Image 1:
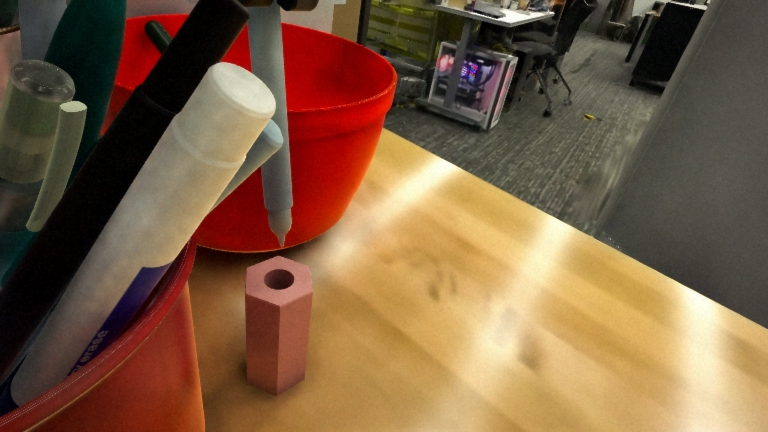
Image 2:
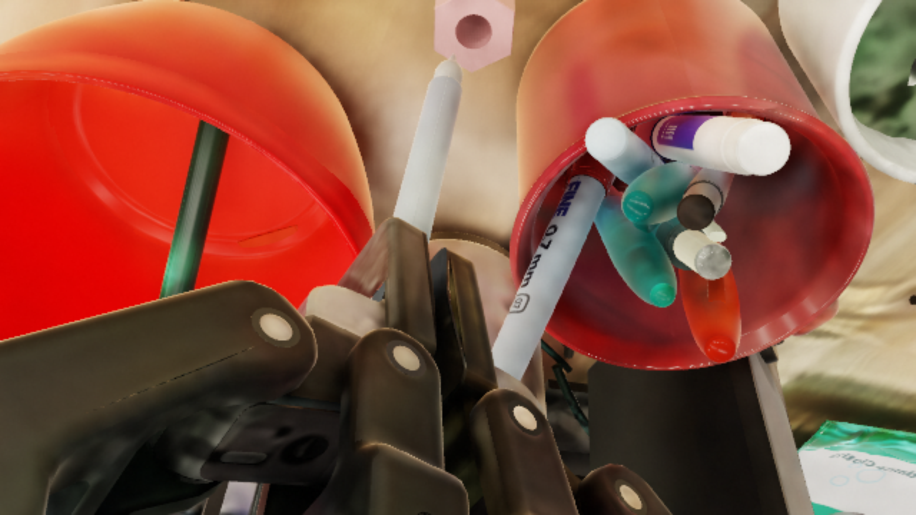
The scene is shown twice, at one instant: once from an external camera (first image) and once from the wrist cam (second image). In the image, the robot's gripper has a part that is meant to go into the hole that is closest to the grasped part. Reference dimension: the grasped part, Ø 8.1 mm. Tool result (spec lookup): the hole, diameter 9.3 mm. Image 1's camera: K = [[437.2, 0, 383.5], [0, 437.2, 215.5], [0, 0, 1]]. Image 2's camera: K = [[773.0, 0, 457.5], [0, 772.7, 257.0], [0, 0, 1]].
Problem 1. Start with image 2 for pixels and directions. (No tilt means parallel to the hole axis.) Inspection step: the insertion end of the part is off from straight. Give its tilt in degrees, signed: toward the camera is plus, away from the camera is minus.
9.6°
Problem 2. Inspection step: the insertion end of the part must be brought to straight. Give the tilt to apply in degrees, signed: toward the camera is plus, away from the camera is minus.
-9.6°
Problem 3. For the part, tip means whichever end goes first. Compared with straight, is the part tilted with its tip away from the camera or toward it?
It's tilted with its tip toward the camera.
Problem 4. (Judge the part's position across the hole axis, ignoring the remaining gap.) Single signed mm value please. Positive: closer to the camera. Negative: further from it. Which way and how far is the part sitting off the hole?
-1.8
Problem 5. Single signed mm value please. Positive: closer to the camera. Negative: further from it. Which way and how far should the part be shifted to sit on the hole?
1.8
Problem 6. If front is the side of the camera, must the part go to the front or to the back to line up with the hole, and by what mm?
To the front, 1.8 mm.
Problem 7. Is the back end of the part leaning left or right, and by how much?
Left, 5.7°
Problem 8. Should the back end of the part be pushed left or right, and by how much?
Right, 5.7°
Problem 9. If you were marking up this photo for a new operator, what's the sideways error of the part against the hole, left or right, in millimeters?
Left, 4.5 mm
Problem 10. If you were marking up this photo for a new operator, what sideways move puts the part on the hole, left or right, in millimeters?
Right, 4.5 mm
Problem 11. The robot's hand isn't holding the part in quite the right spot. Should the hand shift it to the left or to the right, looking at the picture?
It should shift it to the right.
